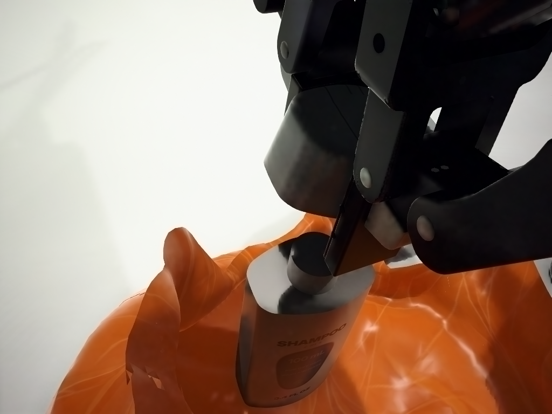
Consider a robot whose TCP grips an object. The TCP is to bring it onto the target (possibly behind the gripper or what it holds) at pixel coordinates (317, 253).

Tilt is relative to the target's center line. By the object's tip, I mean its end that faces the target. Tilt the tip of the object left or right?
Right
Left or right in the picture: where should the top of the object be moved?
Left
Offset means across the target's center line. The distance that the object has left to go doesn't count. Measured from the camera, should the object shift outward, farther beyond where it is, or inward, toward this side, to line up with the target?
Inward
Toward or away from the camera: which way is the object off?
Away from the camera
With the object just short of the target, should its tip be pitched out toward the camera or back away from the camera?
Back away from the camera
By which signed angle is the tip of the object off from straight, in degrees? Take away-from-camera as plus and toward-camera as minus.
-7.0°
